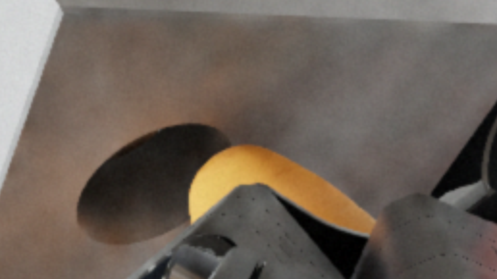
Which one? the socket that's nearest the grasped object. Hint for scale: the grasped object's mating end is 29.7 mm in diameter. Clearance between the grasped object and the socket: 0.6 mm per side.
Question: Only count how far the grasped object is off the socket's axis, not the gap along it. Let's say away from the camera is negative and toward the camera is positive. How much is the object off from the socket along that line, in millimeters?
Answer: +2.3 mm
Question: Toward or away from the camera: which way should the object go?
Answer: Away from the camera
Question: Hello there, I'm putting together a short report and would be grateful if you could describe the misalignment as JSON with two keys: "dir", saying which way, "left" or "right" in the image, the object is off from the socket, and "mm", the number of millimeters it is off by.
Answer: {"dir": "right", "mm": 11.2}
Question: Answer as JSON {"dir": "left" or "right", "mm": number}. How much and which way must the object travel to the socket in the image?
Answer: {"dir": "left", "mm": 11.2}
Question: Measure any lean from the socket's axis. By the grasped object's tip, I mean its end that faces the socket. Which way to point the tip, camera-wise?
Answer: Away from the camera.
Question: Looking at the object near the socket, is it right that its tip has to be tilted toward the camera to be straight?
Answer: No
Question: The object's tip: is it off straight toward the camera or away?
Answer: Toward, by 18°.
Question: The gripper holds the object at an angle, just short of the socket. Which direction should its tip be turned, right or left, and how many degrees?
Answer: Right, 4 degrees
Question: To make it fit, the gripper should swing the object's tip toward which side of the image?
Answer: Right
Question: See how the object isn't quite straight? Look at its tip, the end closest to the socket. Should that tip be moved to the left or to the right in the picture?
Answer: Right
